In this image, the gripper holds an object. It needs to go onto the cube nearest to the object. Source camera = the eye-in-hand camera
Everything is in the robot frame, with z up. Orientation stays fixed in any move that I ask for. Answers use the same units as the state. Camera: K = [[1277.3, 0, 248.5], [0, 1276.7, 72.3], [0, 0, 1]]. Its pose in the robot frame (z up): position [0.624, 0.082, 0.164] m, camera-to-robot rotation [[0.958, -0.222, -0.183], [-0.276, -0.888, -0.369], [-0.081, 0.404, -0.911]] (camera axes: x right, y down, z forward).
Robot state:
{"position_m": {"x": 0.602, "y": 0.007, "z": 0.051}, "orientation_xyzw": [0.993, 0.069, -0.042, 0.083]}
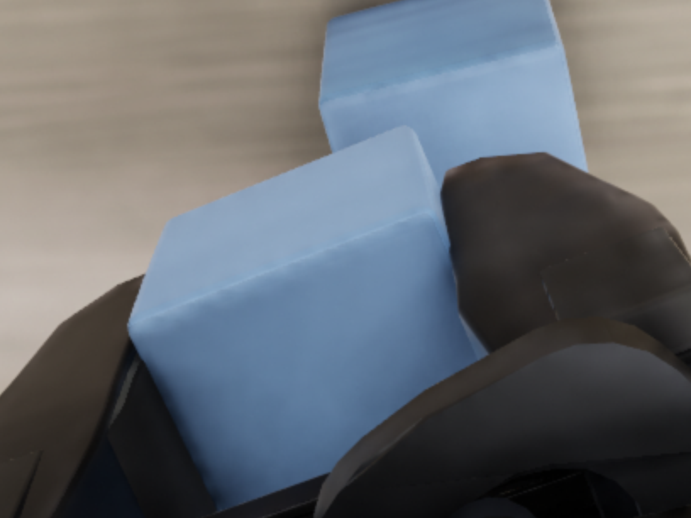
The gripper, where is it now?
{"x": 0.602, "y": 0.007, "z": 0.051}
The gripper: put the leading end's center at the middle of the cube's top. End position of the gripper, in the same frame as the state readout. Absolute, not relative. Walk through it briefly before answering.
Now at {"x": 0.602, "y": 0.007, "z": 0.051}
Move by {"x": 0.015, "y": -0.001, "z": -0.019}
x: 0.602 + 0.015 = 0.617
y: 0.007 - 0.001 = 0.006
z: 0.051 - 0.019 = 0.032
=> {"x": 0.617, "y": 0.006, "z": 0.032}
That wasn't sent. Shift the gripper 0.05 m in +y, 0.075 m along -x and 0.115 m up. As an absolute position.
{"x": 0.527, "y": 0.057, "z": 0.166}
